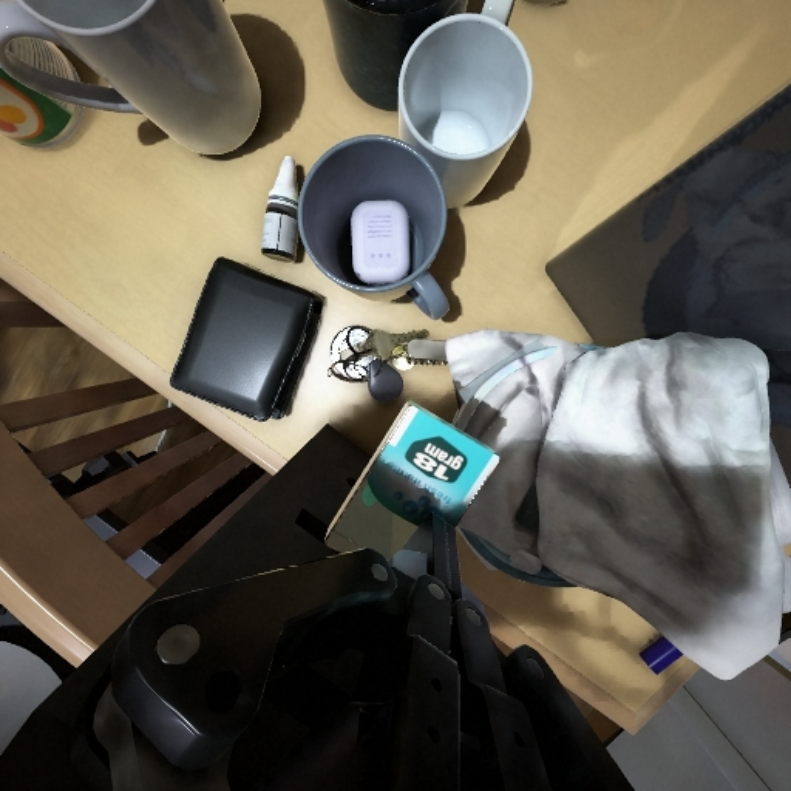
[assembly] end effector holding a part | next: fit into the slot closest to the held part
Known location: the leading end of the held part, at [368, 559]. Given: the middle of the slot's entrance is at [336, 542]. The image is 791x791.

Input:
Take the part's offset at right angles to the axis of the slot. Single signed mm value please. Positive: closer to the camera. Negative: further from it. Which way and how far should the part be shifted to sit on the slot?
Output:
-11.3
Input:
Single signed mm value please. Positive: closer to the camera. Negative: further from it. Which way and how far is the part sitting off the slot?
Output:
11.3
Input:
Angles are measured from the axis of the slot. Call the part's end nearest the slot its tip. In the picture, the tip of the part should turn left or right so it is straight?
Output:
left
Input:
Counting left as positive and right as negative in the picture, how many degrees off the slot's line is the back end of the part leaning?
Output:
7°
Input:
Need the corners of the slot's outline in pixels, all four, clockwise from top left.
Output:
[302, 507], [374, 560], [372, 579], [293, 521]
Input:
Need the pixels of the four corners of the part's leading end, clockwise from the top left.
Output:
[328, 527], [410, 574], [411, 594], [321, 543]
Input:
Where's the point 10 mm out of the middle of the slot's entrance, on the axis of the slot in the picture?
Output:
[348, 526]
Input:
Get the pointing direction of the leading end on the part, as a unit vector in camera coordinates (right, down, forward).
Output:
[-0.51, 0.85, 0.10]
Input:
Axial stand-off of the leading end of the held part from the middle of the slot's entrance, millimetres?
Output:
10.4 mm
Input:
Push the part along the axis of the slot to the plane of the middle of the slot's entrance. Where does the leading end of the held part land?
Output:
[353, 577]
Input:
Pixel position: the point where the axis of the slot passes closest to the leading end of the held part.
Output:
[349, 525]
